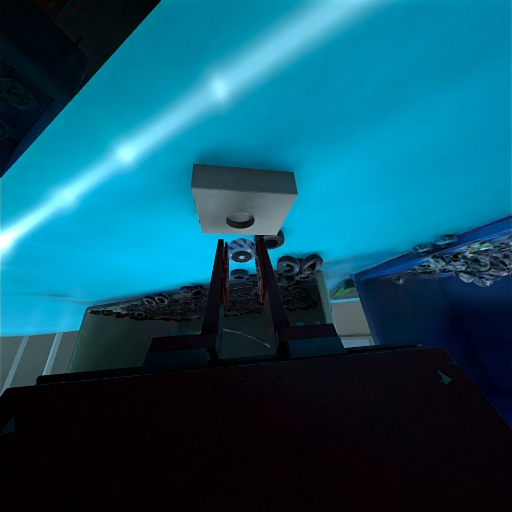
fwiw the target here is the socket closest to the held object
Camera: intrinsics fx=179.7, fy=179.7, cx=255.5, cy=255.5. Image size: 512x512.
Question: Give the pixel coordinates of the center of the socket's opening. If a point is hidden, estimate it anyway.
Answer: (240, 221)

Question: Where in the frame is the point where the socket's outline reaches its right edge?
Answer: (254, 221)

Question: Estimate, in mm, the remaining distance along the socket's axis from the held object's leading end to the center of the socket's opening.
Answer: 20.6 mm

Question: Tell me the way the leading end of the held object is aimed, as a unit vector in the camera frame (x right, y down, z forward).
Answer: [-0.08, -0.82, 0.56]

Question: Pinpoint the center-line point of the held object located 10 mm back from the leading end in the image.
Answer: (241, 255)

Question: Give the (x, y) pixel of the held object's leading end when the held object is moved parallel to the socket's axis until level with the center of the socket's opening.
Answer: (240, 222)

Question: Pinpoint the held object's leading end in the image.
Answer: (241, 244)

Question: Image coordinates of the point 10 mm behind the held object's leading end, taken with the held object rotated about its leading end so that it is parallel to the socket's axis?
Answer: (241, 256)

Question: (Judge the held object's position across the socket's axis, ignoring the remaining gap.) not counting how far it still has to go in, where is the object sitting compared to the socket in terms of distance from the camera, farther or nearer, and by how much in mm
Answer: farther, 2.5 mm

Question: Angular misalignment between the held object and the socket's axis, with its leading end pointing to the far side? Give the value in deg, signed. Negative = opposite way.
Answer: 12

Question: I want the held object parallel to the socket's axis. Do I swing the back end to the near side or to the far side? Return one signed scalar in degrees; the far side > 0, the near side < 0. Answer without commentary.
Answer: 12
